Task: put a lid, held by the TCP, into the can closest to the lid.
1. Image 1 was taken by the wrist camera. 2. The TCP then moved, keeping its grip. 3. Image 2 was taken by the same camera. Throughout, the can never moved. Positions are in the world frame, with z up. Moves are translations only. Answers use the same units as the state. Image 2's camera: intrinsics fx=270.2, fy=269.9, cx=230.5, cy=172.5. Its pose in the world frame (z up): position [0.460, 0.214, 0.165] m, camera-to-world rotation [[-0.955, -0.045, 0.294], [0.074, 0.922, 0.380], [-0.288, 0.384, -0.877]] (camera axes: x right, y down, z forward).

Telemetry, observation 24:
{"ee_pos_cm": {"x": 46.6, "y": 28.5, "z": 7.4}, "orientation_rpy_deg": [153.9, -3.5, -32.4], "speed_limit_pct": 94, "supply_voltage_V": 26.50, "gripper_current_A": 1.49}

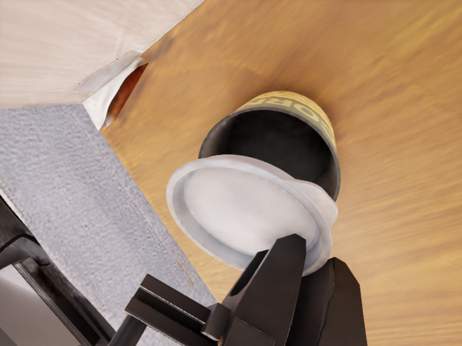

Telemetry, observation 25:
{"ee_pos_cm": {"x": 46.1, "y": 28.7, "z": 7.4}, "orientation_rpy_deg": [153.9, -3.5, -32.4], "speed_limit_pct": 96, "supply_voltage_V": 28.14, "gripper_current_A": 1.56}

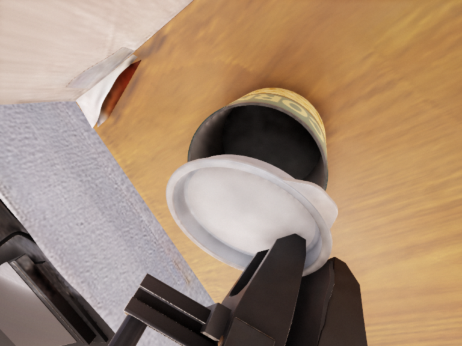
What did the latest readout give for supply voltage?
28.14 V
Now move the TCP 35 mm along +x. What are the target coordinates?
{"x": 49.6, "y": 28.7, "z": 7.4}
